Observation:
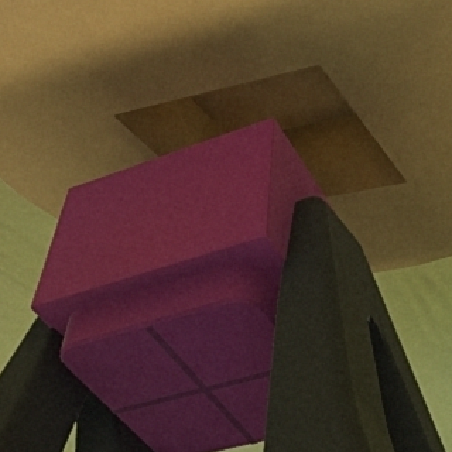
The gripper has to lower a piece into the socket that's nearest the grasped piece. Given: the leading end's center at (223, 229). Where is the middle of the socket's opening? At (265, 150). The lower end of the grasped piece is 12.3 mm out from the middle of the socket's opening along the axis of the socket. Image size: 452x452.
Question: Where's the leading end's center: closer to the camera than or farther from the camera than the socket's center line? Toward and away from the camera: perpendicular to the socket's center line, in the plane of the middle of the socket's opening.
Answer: farther

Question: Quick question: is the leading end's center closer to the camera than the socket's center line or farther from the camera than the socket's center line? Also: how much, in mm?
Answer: farther, 2.1 mm

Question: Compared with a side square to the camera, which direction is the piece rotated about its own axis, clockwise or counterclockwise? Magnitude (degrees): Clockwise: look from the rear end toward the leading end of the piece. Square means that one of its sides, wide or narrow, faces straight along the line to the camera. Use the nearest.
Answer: counterclockwise, 33°

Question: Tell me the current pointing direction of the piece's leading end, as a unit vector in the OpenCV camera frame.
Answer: [0.05, -0.57, 0.82]

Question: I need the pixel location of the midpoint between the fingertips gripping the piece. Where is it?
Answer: (211, 253)

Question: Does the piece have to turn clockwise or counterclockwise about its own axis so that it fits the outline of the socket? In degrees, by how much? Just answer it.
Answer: 0°

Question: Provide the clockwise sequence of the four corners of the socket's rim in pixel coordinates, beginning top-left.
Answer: (112, 115), (319, 64), (407, 182), (223, 215)

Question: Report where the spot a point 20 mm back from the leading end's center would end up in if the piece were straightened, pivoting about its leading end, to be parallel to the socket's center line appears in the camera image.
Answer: (206, 376)

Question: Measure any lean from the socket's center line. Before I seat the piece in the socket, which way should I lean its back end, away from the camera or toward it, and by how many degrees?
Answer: Away from the camera, by 15 degrees.

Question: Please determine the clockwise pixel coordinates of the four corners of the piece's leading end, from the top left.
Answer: (66, 189), (273, 117), (371, 268), (182, 321)

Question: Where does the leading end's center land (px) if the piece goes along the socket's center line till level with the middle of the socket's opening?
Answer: (231, 154)
